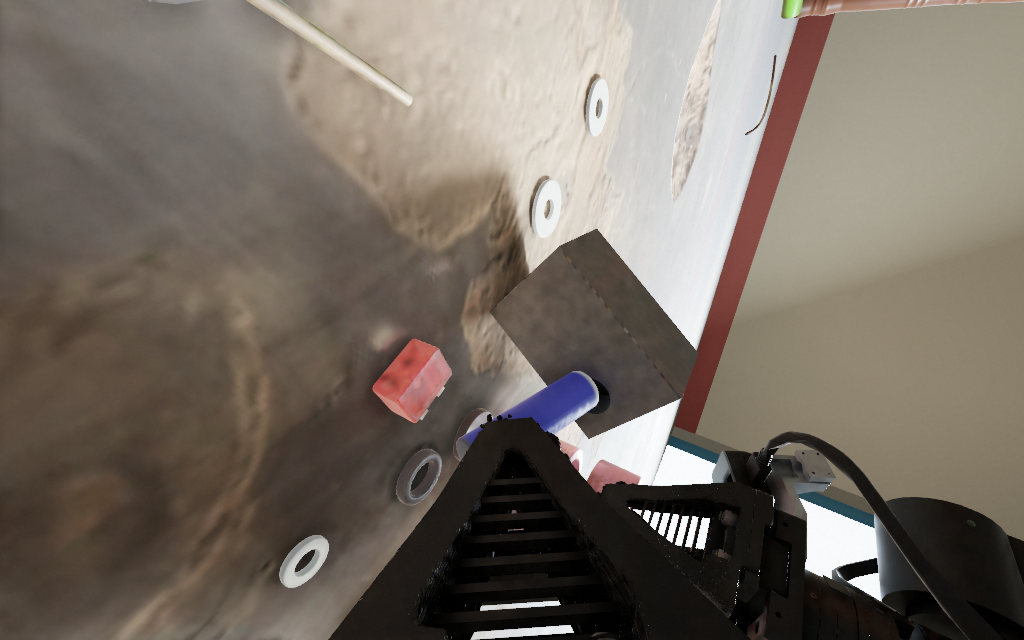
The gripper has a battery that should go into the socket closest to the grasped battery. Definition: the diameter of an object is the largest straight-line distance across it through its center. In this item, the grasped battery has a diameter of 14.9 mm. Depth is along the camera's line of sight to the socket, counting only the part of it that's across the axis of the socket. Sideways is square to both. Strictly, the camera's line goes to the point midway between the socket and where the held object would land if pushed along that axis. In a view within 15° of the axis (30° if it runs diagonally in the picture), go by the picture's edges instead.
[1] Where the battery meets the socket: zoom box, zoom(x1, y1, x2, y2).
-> zoom(500, 320, 630, 450)
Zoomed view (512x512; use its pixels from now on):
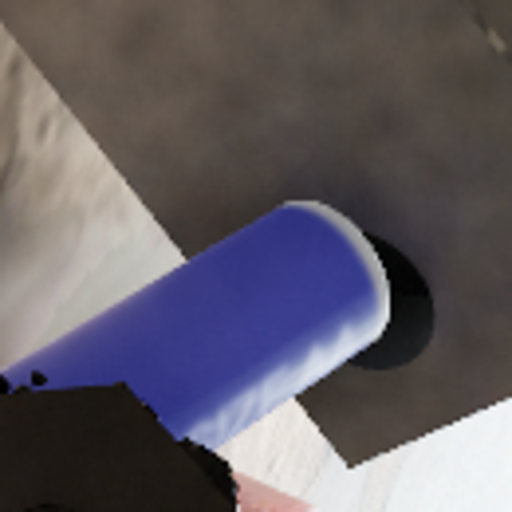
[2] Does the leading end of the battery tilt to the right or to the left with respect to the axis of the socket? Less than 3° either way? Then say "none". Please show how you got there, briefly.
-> Leading end at [340, 263]
20 mm back along its center line: [189, 360]
If it were straight, that would be at [251, 378]
The difference has a component of 61.7 px to the left
At about 11.92 px/mm, that's 61.7 / 11.92 = 5.2 mm
Its back end leans asin(5.2 / 20) = 15° that way, so its leading end points to the right
=> right
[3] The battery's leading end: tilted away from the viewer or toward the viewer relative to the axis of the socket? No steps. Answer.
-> toward
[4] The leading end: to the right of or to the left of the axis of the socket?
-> left
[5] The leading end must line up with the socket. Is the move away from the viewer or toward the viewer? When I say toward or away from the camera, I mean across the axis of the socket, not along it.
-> away
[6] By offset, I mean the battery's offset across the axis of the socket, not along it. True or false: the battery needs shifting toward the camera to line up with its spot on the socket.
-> False
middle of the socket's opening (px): [356, 299]
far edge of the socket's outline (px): [318, 347]
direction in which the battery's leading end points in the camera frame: [0.77, -0.33, 0.55]
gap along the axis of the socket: 2.4 mm
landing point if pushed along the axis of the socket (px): [350, 252]
